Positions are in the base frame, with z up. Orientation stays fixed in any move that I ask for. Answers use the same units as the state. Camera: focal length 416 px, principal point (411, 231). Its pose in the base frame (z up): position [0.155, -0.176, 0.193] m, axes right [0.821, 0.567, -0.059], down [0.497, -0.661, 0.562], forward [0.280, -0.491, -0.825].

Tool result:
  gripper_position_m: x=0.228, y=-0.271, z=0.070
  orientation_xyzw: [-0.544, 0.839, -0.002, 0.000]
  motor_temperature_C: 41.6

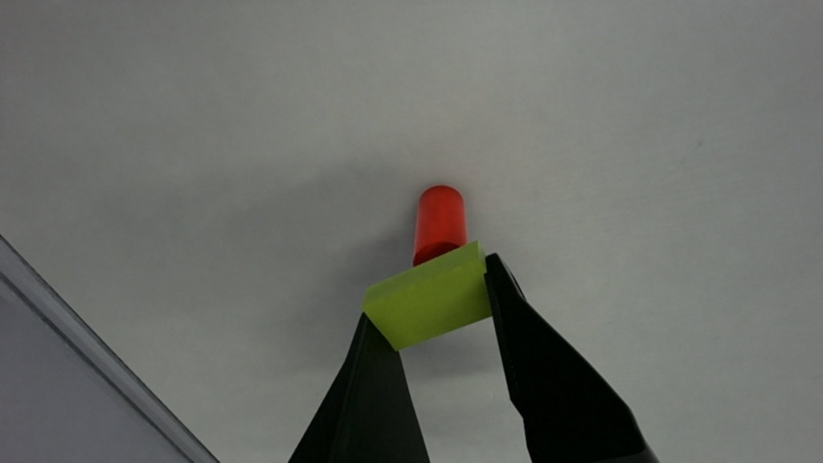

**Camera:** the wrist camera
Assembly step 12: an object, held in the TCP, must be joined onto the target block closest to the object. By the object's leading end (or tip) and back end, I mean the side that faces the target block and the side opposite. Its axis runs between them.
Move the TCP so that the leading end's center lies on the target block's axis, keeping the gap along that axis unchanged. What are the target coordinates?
x=0.230, y=-0.270, z=0.070
